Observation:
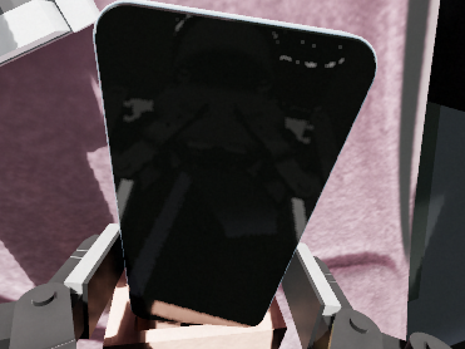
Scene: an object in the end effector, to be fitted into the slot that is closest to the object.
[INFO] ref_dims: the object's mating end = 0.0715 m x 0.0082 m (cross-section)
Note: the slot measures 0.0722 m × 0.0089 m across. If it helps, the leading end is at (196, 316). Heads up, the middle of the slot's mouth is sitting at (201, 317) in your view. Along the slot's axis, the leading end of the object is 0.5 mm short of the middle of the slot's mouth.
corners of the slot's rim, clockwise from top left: (135, 315), (258, 304), (263, 319), (133, 331)
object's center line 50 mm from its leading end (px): (205, 263)
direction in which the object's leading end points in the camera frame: [-0.14, 0.81, 0.56]
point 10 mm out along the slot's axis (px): (202, 306)
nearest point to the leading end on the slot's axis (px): (201, 316)
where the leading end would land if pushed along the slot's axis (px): (196, 317)
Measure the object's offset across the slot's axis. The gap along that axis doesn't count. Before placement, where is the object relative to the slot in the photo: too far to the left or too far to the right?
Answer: It's too far to the left.
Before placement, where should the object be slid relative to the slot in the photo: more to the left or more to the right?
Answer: It should be slid more to the right.
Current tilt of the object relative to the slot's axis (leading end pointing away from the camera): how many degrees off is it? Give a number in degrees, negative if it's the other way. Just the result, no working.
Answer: 7
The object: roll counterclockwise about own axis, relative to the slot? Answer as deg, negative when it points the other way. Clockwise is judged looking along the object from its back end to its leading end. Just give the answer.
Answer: -10
